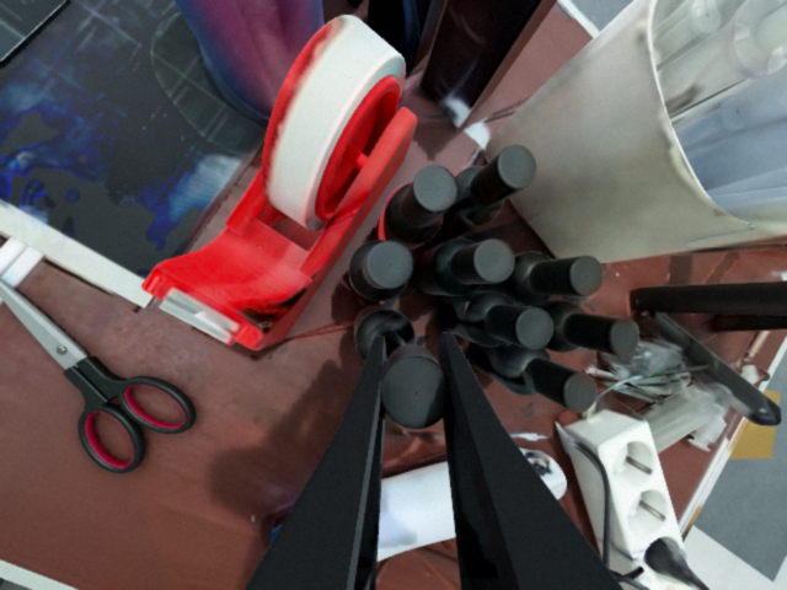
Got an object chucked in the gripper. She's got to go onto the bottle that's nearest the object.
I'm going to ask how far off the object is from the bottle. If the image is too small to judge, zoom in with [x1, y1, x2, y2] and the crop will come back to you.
[340, 300, 470, 430]
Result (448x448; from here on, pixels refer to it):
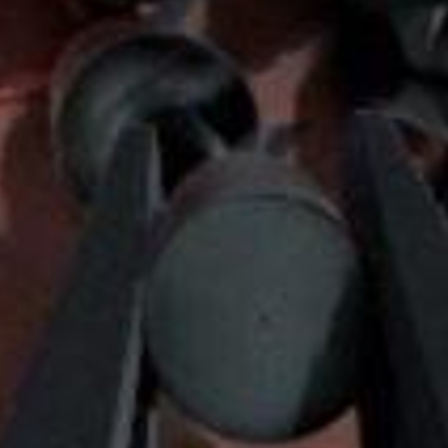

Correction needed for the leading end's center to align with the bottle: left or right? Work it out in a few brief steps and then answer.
Leading end at (247, 238), bottle at (196, 188)
Gap along the axis ≈ 11.3 mm
Pushed straight on, it lands at (226, 210)
Its miss has a component of 29.9 px right
Scale that way ≈ 7.49 px/mm
Offset = 29.9 / 7.49 = 4.0 mm
=> left

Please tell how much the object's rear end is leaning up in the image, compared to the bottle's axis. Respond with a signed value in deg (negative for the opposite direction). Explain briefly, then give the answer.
Leading end at (247, 238)
20 mm back along its center line: (257, 290)
If it were straight, that would be at (301, 309)
The difference has a component of 19.3 px up in the image
At about 10.53 px/mm, that's 19.3 / 10.53 = 1.8 mm
Its rear end leans asin(1.8 / 20) = 5° that way, so its leading end points down in the image
=> +5

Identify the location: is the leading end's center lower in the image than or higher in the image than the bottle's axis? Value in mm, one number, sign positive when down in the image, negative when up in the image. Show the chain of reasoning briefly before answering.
Leading end at (247, 238), bottle at (196, 188)
Gap along the axis ≈ 11.3 mm
Pushed straight on, it lands at (226, 210)
Its miss has a component of 23.4 px down in the image
Scale that way ≈ 7.58 px/mm
Offset = 23.4 / 7.58 = 3.1 mm
=> +3.1

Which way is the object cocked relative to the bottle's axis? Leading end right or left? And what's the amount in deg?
right, 12°

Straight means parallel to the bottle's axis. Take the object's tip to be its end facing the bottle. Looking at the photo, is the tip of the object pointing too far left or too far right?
It's pointing too far right.

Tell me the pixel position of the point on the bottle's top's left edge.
(161, 190)

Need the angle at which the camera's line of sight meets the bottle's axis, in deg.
19°

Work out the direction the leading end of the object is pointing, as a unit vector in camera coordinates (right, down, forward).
[0.03, 0.06, 1.00]

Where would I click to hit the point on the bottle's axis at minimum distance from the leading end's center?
(214, 214)
